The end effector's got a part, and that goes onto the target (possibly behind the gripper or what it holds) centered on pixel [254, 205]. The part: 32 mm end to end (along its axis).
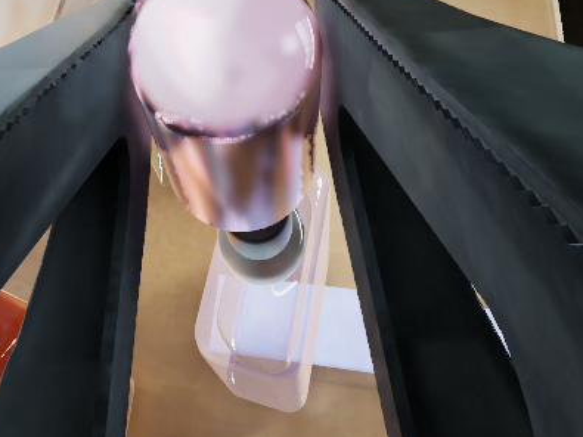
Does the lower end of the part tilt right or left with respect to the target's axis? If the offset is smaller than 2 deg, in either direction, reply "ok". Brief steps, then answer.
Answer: Lower end at [240, 153]
30 mm back along its center line: [223, 38]
If it were straight, that would be at [215, 37]
The difference has a component of 6.9 px right
At about 10.41 px/mm, that's 6.9 / 10.41 = 0.7 mm
Its tail end leans asin(0.7 / 30) = 1° that way, so its lower end points left
Final answer: ok
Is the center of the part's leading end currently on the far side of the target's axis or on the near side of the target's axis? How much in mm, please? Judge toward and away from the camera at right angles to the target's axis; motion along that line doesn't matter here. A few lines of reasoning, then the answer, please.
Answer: Lower end at [240, 153], target at [254, 205]
Gap along the axis ≈ 30.9 mm
Pushed straight on, it lands at [255, 225]
Its miss has a component of 19.5 px to the near side
Scale that way ≈ 6.54 px/mm
Offset = 19.5 / 6.54 = 3.0 mm
Final answer: 3.0 mm to the near side
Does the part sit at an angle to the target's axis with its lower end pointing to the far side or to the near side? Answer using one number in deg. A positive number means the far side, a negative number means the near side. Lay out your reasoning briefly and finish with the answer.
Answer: If it were straight, the part would be seen about 21° from end-on
It's seen about 20° from end-on
Its tail end leans 21 - 20 = 1° to the near side, so its lower end points to the far side
Final answer: 1
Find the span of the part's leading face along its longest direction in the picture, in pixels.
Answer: 150
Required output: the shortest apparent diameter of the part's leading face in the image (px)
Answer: 148
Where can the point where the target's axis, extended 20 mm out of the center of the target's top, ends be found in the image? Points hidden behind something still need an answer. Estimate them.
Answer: [245, 160]
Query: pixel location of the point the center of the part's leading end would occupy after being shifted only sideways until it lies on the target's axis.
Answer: [239, 129]
